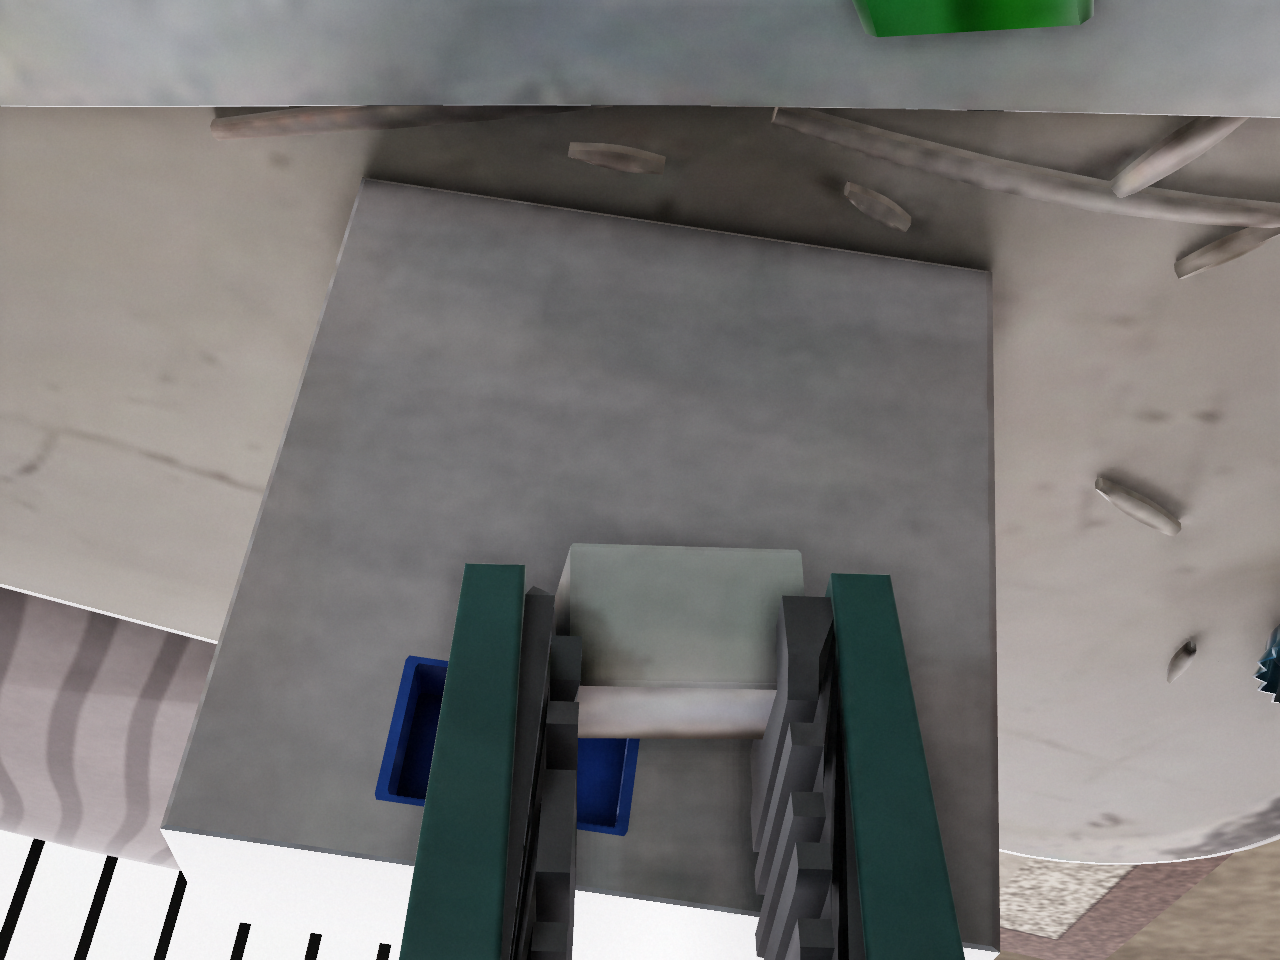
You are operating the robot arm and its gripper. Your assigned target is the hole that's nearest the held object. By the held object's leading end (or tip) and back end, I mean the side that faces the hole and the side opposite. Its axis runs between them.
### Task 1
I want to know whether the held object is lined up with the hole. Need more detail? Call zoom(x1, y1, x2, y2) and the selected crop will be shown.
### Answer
zoom(210, 170, 1000, 960)
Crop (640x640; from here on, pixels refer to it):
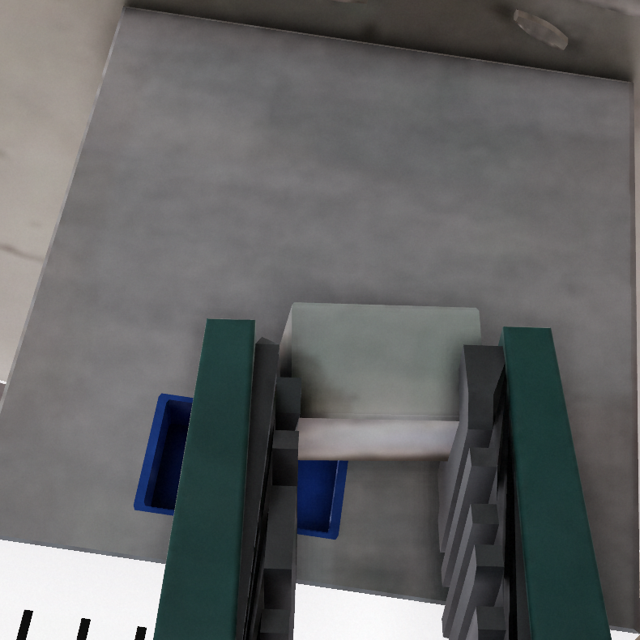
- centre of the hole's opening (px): (246, 464)
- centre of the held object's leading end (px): (373, 406)
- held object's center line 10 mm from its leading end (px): (383, 360)
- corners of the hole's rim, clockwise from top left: (167, 399), (343, 425), (329, 533), (143, 505)
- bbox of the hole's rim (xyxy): [143, 399, 343, 533]
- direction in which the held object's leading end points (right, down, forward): [-0.07, 0.50, 0.86]
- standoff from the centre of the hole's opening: 21 mm
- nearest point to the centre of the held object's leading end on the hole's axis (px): (249, 374)
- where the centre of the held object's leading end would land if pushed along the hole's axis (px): (353, 491)
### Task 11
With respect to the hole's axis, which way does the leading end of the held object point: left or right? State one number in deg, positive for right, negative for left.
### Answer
1
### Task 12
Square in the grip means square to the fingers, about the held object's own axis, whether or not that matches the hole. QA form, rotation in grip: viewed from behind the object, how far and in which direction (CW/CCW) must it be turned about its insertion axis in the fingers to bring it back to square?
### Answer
2° CW
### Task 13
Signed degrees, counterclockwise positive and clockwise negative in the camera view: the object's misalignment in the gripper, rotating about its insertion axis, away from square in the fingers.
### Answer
2°
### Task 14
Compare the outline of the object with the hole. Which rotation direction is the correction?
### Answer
Clockwise
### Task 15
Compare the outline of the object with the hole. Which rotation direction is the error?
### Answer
Counterclockwise
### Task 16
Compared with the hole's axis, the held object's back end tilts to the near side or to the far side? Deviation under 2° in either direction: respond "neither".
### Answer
near side
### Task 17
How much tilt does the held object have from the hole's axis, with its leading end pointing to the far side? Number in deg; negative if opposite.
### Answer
3
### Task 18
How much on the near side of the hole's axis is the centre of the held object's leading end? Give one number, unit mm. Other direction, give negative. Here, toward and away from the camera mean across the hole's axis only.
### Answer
2
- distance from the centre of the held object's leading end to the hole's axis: 12 mm
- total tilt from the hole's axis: 3°
